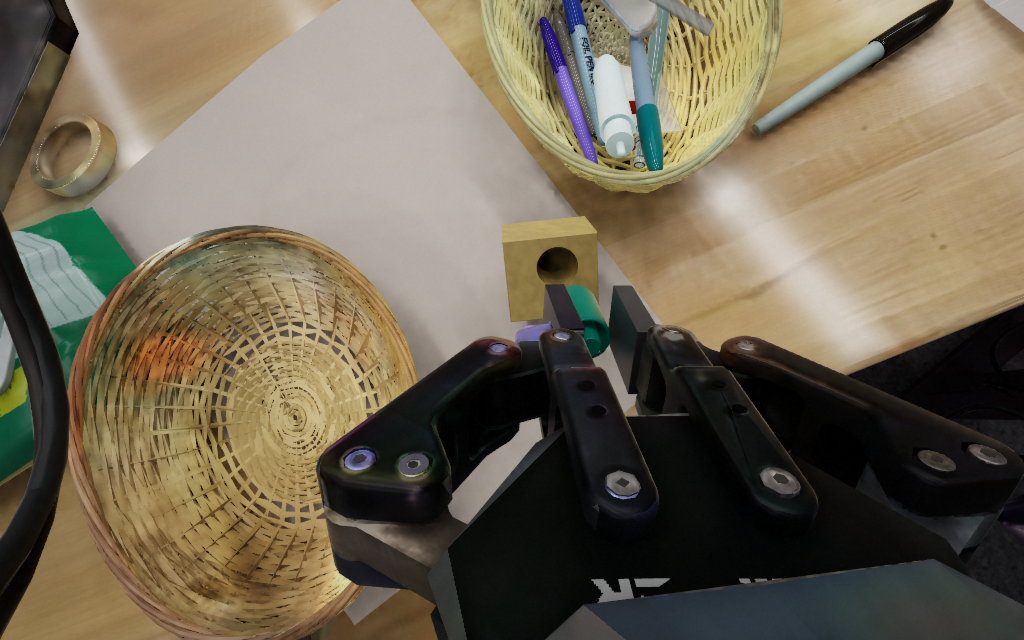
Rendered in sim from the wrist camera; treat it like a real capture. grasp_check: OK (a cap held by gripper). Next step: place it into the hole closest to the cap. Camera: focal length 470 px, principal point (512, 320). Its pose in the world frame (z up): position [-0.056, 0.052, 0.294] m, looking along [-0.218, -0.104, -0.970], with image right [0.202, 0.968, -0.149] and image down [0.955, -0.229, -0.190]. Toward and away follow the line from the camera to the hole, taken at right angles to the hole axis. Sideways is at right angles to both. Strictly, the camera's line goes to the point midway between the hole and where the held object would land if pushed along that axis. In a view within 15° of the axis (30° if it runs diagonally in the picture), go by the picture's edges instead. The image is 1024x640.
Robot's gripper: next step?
Move the cap 0.5 mm to the left and 6.2 mm nearer to the camera. Then guide it straight in.

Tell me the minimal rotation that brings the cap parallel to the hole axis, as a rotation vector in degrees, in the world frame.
[0, 0, 0]

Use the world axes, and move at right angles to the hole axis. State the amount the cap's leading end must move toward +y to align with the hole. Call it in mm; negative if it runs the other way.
-1.3

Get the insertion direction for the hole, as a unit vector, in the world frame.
[-0.60, -0.03, -0.80]

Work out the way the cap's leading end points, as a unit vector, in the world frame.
[-0.60, -0.04, -0.80]

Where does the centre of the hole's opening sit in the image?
(557, 267)

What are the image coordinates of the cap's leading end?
(573, 306)

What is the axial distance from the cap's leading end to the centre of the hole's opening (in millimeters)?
34.9 mm
